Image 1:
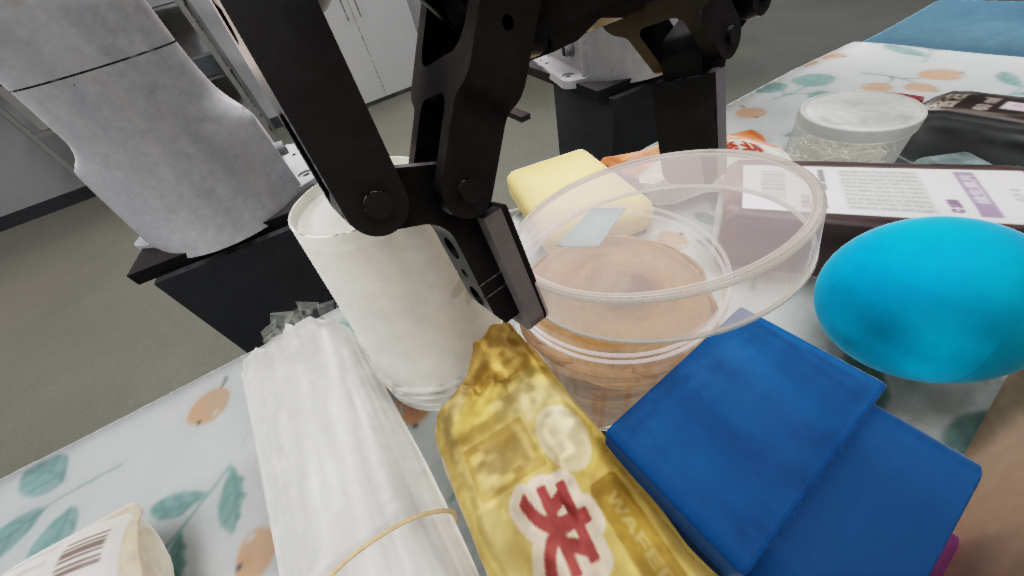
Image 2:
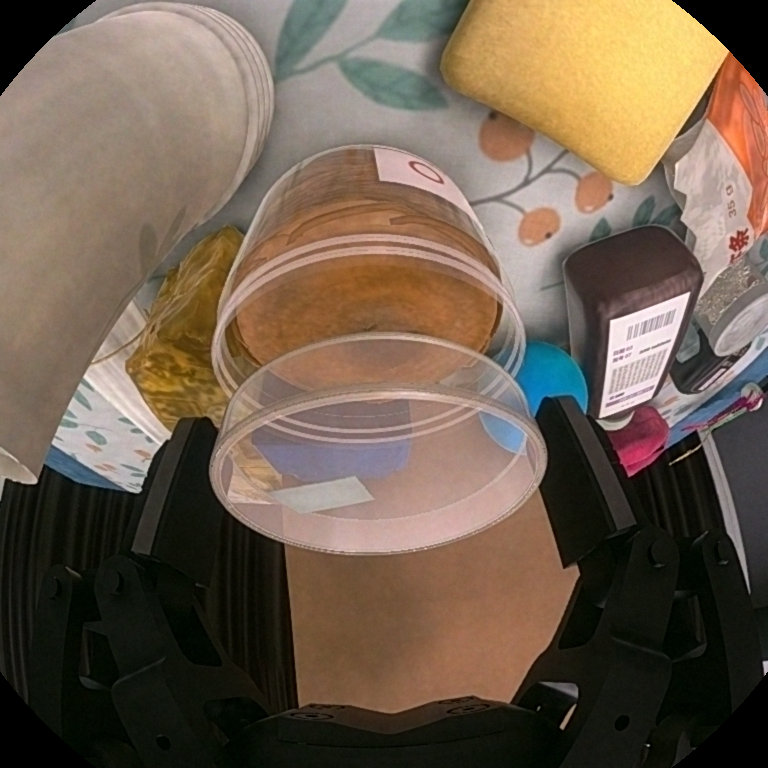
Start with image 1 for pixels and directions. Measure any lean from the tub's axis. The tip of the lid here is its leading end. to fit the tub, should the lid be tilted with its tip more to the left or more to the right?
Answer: left

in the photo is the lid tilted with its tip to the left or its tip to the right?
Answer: right

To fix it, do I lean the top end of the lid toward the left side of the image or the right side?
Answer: Right side

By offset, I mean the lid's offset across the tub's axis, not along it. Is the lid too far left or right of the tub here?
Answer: right

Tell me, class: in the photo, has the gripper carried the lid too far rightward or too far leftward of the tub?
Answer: It has carried it too far rightward.

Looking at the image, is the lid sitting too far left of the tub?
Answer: No

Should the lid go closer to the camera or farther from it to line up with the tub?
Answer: Farther

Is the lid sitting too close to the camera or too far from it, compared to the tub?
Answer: Too close

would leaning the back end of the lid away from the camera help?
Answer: no

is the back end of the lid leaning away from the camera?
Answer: yes
